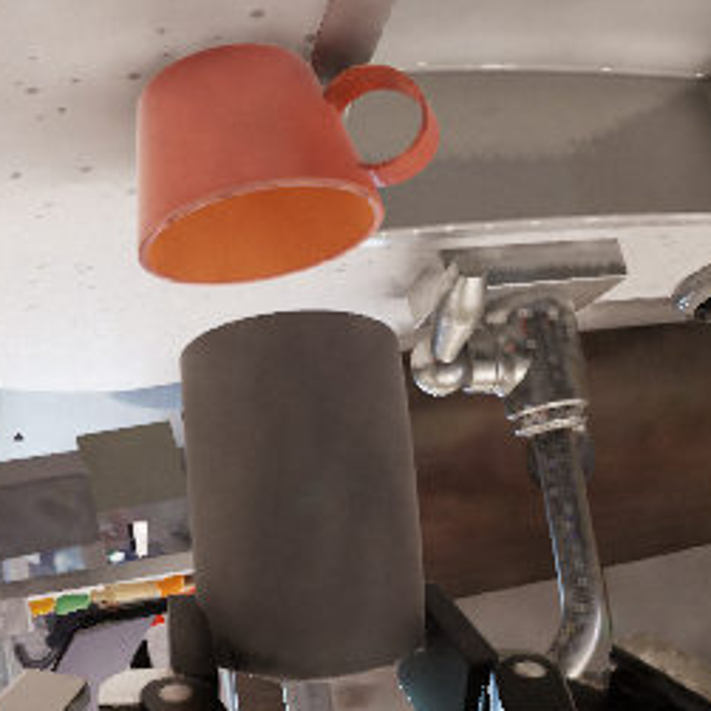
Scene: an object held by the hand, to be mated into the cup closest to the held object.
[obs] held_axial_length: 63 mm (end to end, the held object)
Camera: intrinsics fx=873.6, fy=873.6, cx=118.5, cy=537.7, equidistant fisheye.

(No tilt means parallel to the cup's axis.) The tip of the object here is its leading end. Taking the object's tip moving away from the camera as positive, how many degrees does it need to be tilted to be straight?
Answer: -5°
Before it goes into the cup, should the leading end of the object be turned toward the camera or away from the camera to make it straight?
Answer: toward
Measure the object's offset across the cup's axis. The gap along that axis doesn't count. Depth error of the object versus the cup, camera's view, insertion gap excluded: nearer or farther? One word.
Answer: nearer
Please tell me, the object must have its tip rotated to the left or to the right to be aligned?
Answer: To the left.
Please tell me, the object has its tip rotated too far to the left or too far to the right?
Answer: Too far to the right.
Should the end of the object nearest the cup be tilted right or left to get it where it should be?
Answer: left
